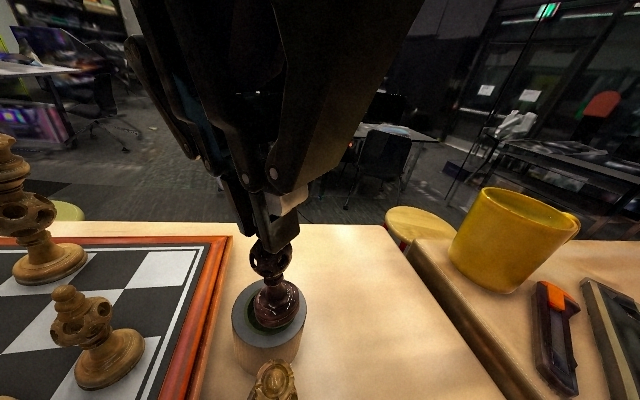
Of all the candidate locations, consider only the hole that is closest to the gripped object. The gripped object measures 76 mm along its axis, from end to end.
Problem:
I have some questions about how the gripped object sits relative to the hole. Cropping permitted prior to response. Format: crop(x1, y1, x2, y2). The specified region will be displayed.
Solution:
crop(190, 230, 350, 390)
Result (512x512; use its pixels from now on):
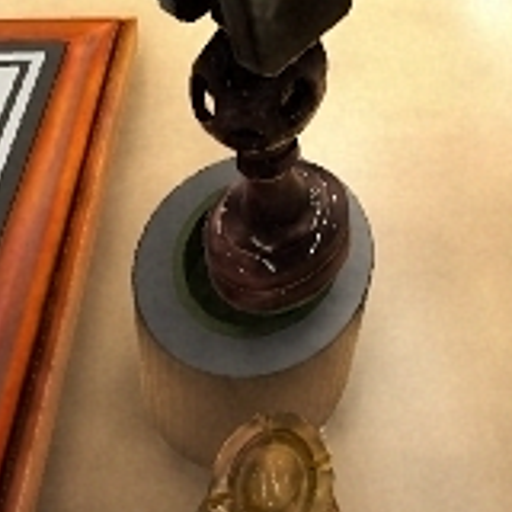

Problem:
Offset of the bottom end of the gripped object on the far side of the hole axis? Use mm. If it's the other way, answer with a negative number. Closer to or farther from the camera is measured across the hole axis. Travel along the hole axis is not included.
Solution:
-3.1

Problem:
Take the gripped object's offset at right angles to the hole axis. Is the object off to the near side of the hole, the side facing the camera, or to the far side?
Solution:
near

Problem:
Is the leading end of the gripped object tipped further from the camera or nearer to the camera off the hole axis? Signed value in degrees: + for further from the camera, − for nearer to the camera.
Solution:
-6
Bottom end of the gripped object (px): x=280, y=246
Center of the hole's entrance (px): x=258, y=248
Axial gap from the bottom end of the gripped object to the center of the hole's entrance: 5.7 mm
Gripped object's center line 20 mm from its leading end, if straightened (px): x=286, y=186
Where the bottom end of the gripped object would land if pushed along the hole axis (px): x=279, y=261
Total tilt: 11 degrees
